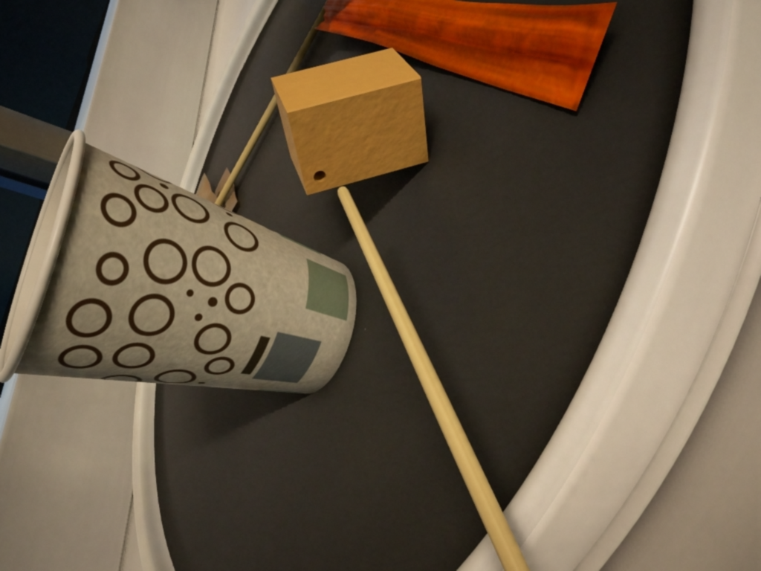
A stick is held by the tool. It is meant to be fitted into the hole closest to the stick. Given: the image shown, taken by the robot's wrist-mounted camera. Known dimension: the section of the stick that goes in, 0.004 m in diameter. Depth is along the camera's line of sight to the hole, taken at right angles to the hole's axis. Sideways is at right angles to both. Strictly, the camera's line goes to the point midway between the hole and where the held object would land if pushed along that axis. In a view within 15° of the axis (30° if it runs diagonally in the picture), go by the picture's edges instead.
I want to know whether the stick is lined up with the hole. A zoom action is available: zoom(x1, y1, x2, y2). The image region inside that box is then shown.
zoom(250, 70, 430, 250)
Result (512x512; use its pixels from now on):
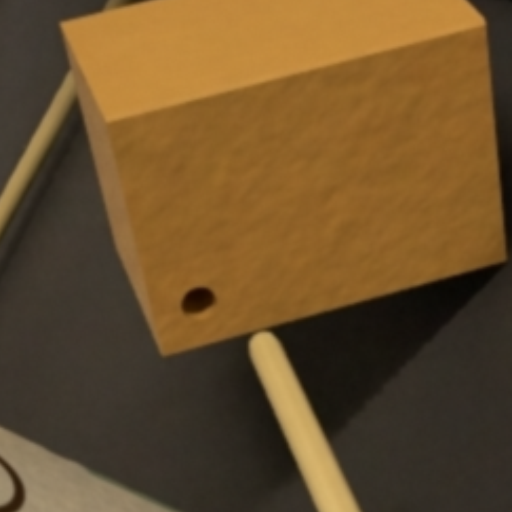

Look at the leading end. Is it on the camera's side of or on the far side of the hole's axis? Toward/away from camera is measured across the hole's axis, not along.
Camera's side

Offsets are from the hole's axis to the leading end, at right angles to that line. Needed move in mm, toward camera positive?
-9 mm

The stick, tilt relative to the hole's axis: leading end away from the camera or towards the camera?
Towards

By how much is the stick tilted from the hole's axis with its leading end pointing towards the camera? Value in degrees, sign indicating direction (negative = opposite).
10.0

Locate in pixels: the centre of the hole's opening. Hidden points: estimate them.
(199, 303)

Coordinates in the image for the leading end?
(260, 339)

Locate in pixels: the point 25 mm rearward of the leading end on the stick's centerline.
(328, 487)

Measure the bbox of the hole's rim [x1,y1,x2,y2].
[181, 287, 217, 320]

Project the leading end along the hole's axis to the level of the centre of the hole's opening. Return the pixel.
(205, 231)

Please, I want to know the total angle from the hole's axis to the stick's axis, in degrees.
10.1°
